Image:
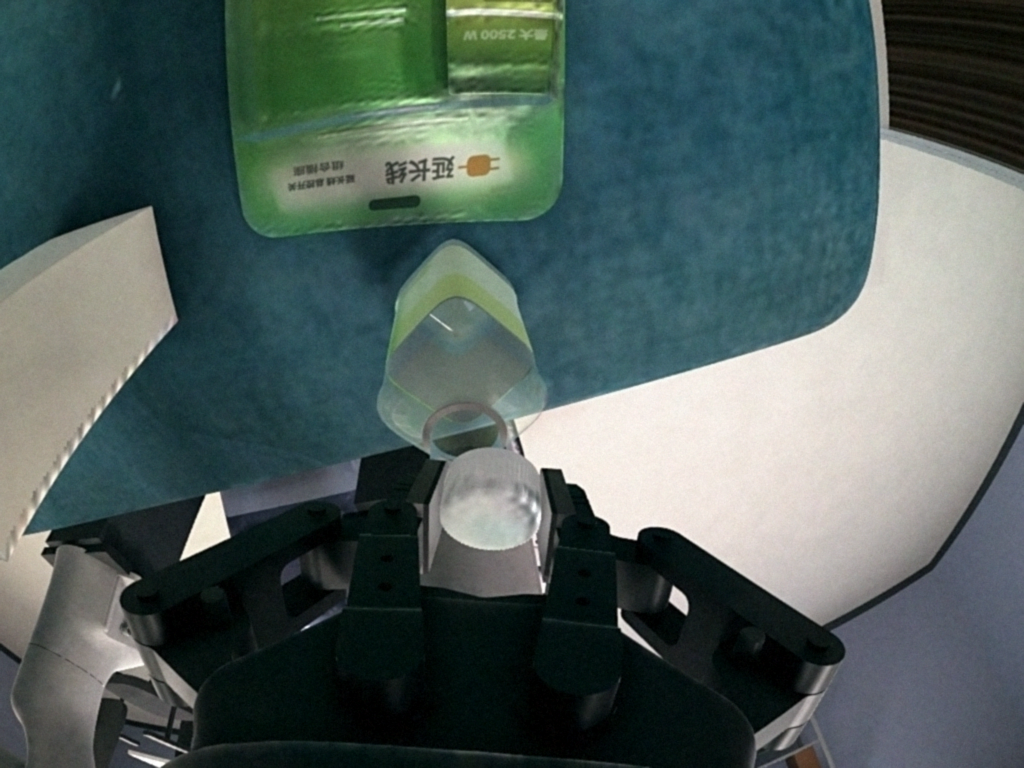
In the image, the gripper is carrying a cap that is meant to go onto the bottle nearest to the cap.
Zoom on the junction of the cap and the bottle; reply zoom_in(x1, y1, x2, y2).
zoom_in(370, 360, 580, 570)
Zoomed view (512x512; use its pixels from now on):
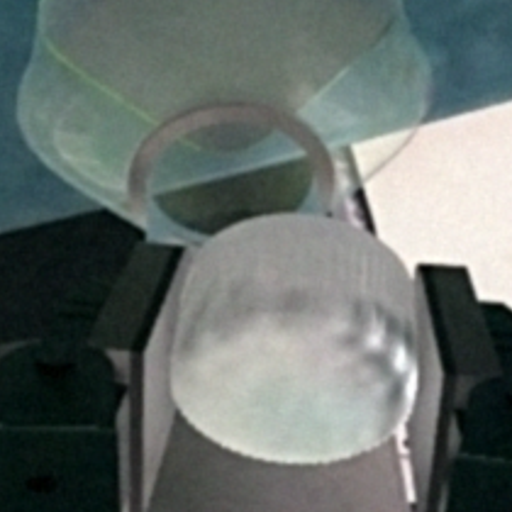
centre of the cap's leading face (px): [299, 298]
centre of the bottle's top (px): [231, 190]
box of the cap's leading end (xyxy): [184, 212, 414, 371]
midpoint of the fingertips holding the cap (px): [295, 338]
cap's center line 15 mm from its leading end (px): [292, 381]
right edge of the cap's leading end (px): [415, 297]
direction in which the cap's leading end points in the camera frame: [0.03, -0.56, 0.83]
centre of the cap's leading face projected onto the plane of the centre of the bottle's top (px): [284, 188]
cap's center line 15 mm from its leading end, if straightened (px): [310, 380]
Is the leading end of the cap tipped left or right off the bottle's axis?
right
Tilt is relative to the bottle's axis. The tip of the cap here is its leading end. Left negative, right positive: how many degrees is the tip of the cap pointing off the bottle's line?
8.9°
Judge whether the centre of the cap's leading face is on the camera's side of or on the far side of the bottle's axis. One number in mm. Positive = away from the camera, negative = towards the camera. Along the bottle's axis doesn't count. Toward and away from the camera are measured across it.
1
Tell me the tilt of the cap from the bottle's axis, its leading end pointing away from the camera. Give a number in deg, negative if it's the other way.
0.5
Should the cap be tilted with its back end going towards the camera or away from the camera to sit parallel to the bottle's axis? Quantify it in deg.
away, 0.5 degrees
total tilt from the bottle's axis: 8.9 degrees
